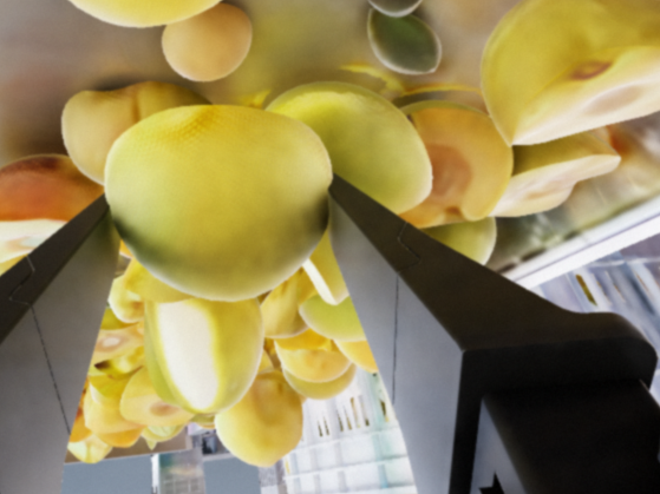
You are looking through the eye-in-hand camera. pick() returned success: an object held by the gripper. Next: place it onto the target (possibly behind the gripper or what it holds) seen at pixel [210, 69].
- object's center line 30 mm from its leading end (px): [221, 278]

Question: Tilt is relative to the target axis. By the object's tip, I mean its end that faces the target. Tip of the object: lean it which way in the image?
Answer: Left

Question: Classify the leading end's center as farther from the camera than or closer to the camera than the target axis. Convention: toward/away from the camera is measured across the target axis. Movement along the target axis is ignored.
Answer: farther

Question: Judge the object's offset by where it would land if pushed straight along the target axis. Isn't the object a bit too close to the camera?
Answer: No

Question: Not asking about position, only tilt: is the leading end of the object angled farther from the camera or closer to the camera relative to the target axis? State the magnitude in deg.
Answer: farther, 16°

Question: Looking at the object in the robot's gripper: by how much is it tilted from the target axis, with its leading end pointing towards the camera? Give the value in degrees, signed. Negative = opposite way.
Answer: -16
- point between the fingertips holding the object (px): [221, 191]
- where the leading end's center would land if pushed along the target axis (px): [206, 82]
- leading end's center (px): [217, 176]
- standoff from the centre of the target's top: 32.8 mm
